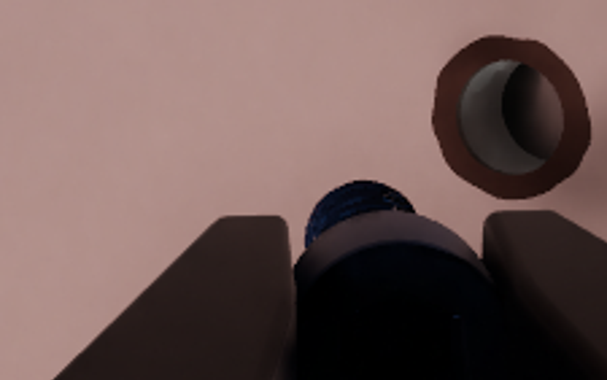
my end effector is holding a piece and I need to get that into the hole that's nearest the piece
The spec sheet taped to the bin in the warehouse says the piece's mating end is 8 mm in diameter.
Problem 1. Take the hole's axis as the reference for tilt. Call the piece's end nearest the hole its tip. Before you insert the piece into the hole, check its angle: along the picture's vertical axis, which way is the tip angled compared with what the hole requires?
Up

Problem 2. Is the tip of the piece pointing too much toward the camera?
No

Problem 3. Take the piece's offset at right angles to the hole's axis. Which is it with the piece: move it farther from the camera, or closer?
Move it closer to the camera, 4.9 mm.

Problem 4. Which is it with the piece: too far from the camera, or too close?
Too far from the camera, 4.9 mm.

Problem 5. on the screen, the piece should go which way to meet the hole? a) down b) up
b
